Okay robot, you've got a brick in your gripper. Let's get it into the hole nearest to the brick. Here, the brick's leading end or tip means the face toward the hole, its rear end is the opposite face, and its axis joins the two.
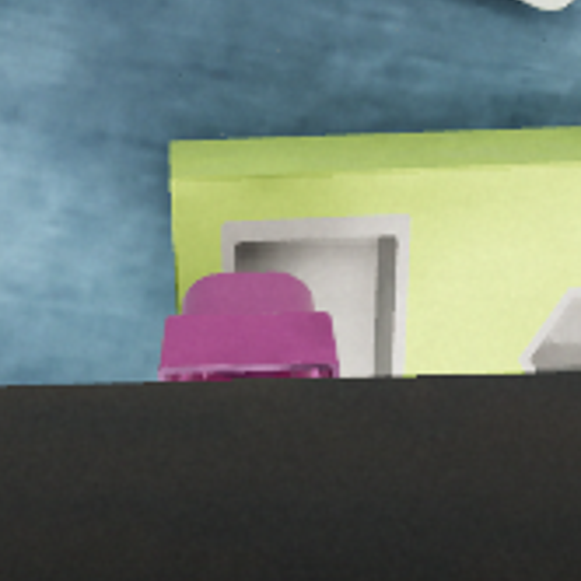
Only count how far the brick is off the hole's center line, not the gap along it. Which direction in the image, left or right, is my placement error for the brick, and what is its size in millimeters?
Left, 15.5 mm

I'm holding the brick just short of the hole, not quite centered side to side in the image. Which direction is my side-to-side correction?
Rightward.

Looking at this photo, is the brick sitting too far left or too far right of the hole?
It's sitting too far left.

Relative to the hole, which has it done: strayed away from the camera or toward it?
toward

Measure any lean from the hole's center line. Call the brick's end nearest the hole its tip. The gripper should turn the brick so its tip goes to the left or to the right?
So the tip goes to the left.

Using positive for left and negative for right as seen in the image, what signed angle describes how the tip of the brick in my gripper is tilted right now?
-4.1°
